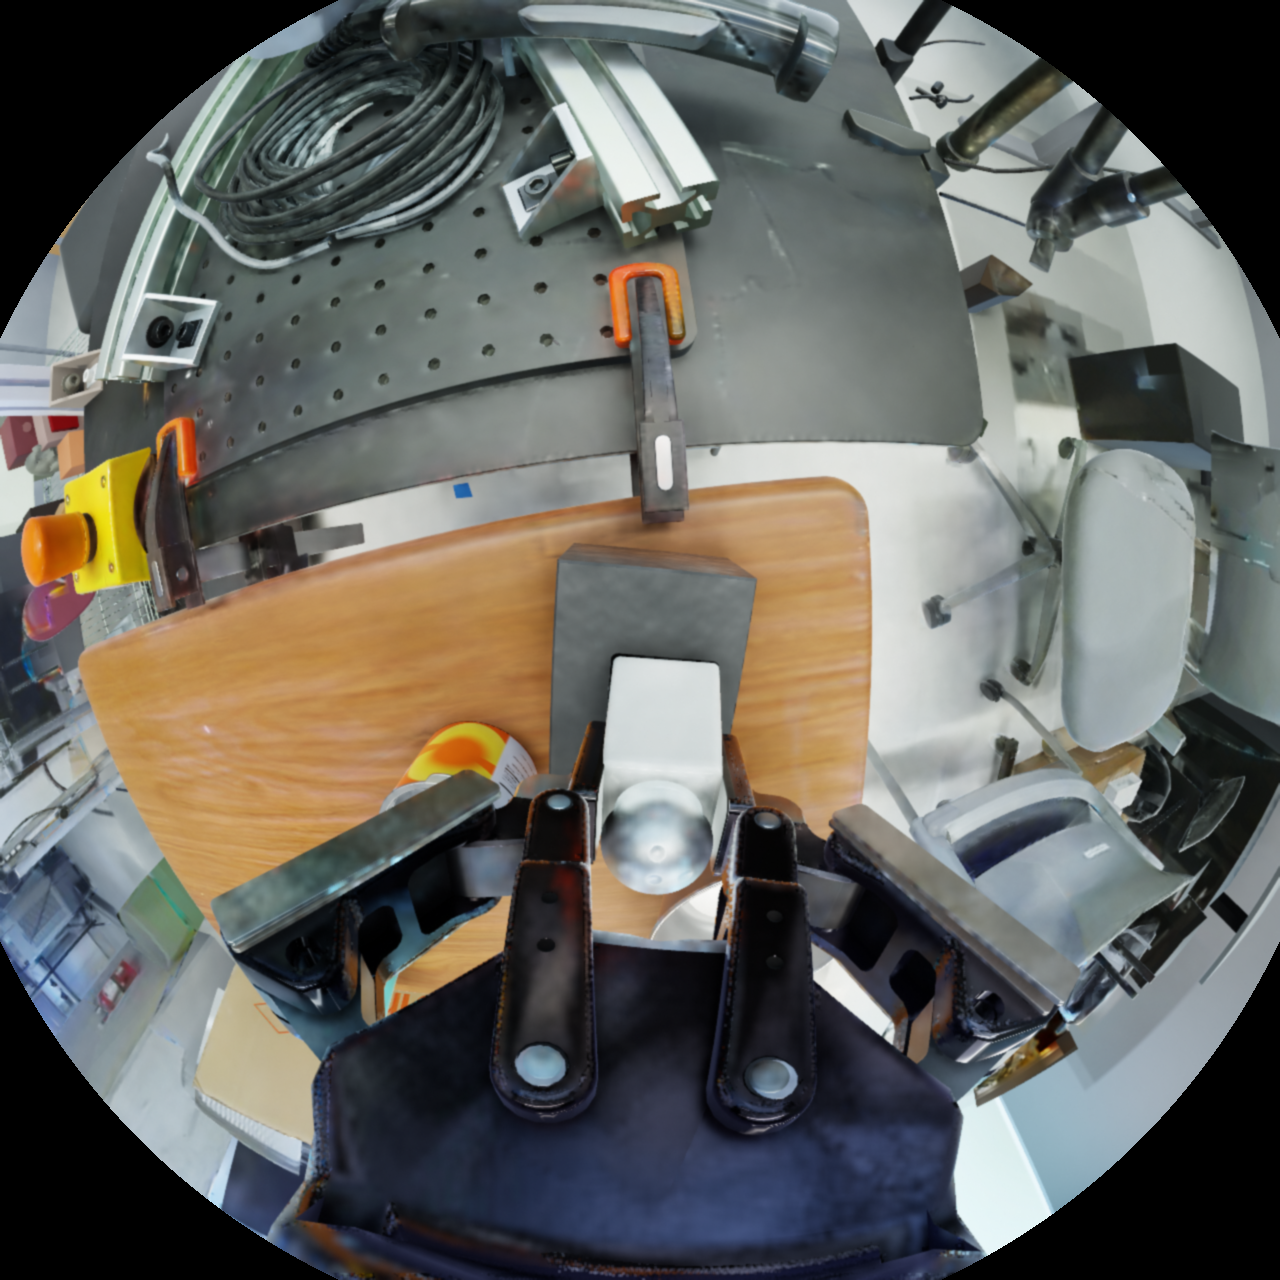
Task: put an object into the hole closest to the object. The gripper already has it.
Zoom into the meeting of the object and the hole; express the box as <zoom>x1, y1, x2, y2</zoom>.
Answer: <zoom>470, 640, 830, 1000</zoom>
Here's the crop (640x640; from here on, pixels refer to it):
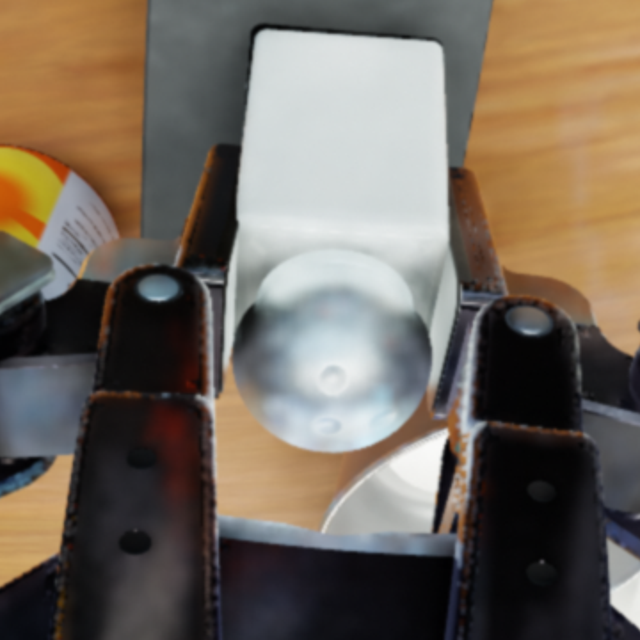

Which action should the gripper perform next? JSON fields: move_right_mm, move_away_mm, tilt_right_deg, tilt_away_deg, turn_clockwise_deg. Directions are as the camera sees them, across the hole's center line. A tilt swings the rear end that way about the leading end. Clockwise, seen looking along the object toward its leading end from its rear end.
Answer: {"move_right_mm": -1.1, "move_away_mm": 2.4, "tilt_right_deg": 6, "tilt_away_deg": -3, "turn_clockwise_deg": 3}

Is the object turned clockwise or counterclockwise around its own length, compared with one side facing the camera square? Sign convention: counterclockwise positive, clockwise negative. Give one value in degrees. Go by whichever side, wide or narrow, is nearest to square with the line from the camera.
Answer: -2

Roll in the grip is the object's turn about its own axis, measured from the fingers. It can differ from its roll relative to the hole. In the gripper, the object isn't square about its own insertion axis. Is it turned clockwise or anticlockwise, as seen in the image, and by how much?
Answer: anticlockwise, 2°

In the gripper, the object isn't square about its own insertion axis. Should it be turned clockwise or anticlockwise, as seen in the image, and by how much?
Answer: clockwise, 2°

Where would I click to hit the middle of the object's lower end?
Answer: (343, 115)

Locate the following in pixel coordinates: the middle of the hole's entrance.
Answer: (338, 119)

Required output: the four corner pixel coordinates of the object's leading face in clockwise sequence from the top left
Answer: (255, 26), (443, 39), (422, 196), (250, 184)

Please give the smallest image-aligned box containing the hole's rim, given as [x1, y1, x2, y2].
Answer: [237, 22, 444, 205]

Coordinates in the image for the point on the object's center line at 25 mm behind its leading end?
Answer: (340, 185)

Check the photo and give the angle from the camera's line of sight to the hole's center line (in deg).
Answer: 26

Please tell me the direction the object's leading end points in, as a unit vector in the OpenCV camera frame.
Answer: [0.06, -0.36, 0.93]

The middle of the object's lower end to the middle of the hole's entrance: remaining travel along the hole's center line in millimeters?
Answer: 3.8 mm

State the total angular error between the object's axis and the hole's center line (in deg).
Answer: 6
